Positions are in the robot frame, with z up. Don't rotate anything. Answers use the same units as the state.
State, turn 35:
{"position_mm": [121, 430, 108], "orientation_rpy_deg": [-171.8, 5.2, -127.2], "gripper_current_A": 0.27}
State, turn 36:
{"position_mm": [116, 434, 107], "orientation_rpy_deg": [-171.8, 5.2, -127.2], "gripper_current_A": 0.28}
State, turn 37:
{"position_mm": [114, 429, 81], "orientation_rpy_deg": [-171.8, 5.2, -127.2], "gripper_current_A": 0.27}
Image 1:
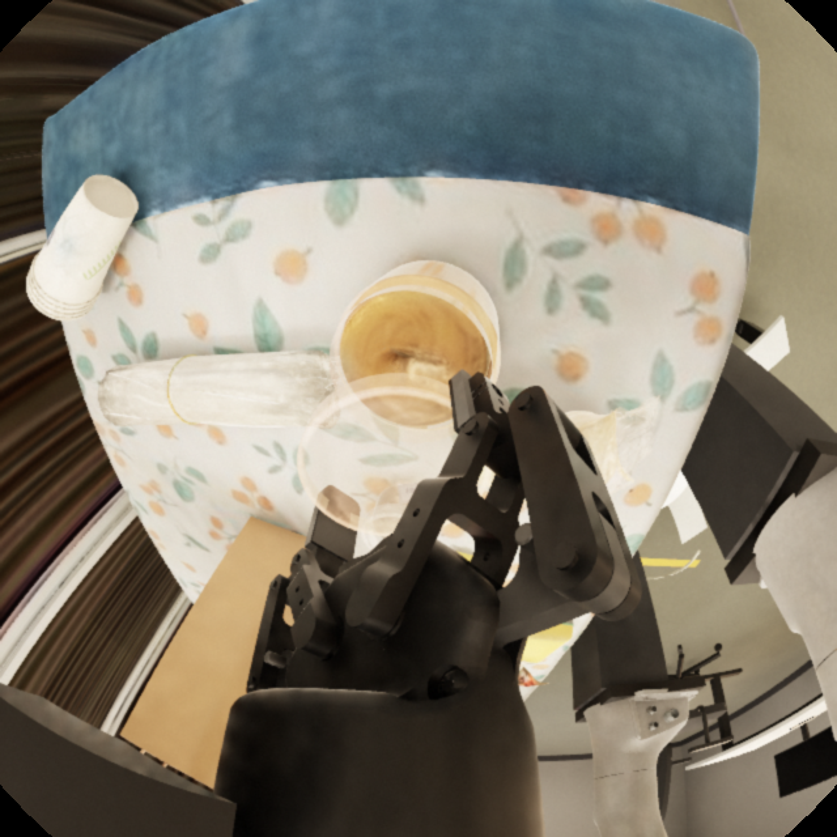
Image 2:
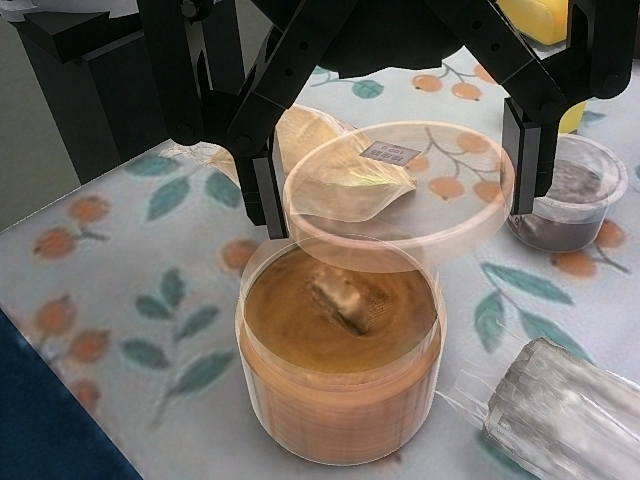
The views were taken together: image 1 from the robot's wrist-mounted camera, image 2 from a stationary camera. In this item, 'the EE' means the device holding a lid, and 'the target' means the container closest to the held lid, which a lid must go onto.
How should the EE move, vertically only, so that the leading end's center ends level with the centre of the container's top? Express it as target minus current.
[0, 0, -35]

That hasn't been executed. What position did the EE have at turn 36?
[116, 434, 107]

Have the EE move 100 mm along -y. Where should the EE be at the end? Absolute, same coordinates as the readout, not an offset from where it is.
[114, 329, 81]
